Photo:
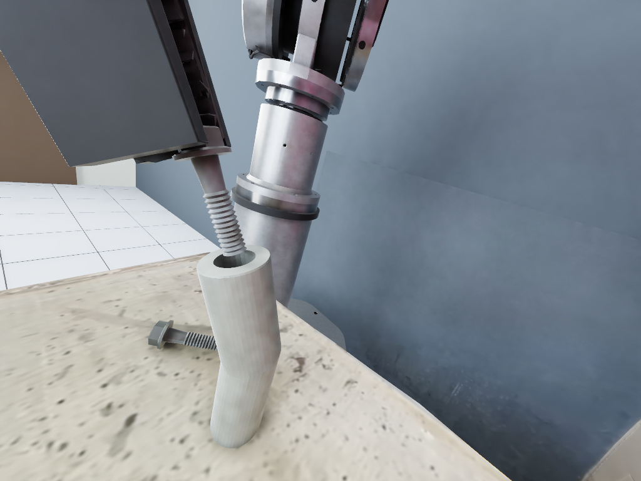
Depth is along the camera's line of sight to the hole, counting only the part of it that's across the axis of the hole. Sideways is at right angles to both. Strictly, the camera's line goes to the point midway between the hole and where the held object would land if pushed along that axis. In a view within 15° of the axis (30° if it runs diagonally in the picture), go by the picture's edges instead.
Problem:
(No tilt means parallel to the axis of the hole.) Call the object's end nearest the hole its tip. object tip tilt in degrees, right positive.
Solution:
7
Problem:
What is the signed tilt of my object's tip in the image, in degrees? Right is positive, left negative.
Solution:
7°
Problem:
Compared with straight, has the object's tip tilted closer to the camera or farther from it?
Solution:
Closer to the camera.
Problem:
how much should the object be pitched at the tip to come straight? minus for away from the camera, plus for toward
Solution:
-4°
